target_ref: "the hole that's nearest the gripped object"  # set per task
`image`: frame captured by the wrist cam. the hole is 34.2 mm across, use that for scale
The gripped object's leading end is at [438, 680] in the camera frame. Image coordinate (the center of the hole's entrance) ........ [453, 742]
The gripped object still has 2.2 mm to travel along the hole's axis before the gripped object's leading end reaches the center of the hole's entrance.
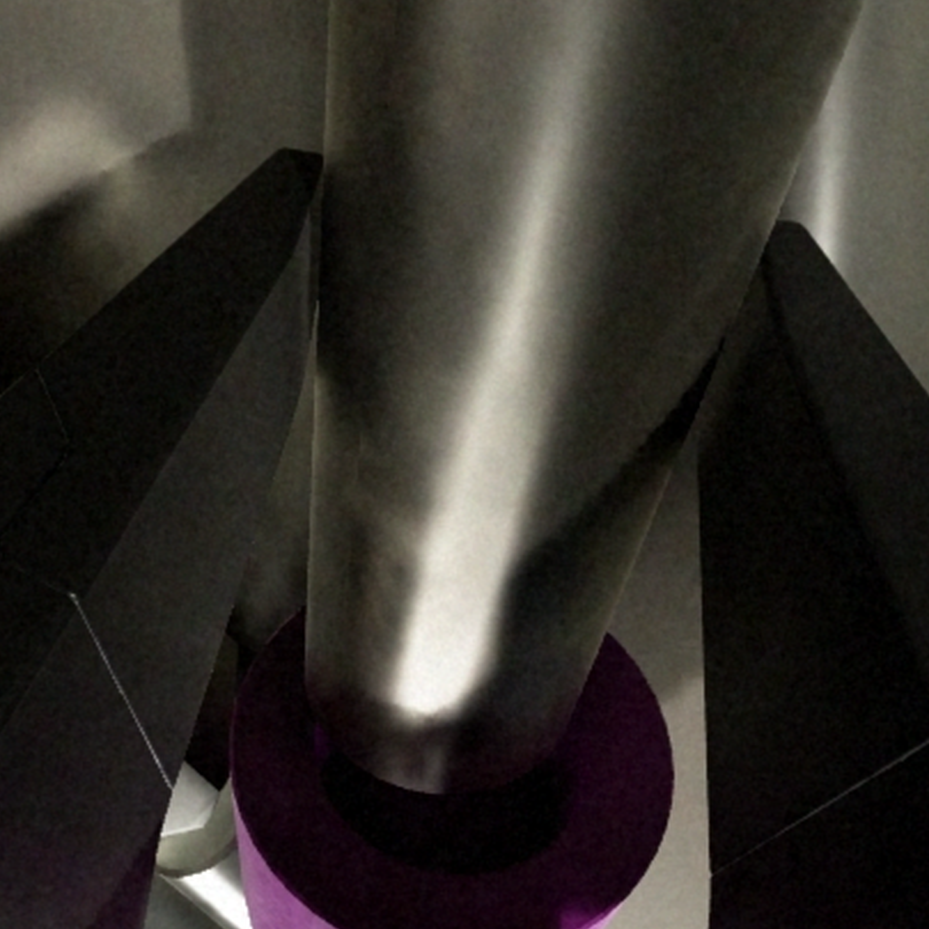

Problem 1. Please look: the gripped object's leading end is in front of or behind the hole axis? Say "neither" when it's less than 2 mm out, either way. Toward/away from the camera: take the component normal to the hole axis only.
behind
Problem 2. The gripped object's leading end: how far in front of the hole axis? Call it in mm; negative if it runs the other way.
-7
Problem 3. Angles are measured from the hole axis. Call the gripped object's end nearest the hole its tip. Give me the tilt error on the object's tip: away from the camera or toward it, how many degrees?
Toward the camera, 4°
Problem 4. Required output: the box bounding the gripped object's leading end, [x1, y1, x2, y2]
[303, 575, 571, 799]
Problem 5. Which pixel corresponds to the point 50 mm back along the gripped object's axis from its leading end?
[507, 362]
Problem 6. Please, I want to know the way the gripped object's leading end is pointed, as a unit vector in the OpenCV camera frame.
[-0.07, 0.54, 0.84]
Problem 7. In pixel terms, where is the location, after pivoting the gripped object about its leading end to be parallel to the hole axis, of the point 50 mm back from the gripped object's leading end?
[502, 388]
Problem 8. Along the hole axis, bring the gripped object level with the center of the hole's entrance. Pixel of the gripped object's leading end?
[436, 689]
